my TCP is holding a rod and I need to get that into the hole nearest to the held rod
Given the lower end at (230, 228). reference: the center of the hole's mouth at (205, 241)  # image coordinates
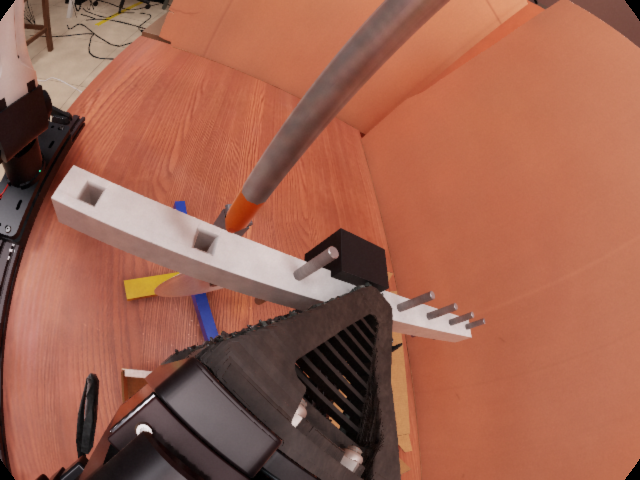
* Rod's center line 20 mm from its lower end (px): (268, 173)
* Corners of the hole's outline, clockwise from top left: (198, 229), (217, 236), (212, 253), (193, 246)
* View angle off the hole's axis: 29°
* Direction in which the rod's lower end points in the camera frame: [-0.57, 0.45, 0.69]
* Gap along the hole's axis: 22.2 mm
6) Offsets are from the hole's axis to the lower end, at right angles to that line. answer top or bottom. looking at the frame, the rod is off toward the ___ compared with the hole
bottom
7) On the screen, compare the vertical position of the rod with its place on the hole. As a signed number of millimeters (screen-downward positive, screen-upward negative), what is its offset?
+6.7 mm
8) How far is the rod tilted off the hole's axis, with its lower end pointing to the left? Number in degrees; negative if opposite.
-1
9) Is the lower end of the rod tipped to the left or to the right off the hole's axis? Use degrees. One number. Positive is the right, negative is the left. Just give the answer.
1
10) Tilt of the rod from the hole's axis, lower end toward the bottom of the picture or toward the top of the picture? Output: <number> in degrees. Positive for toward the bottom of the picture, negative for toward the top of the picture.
1
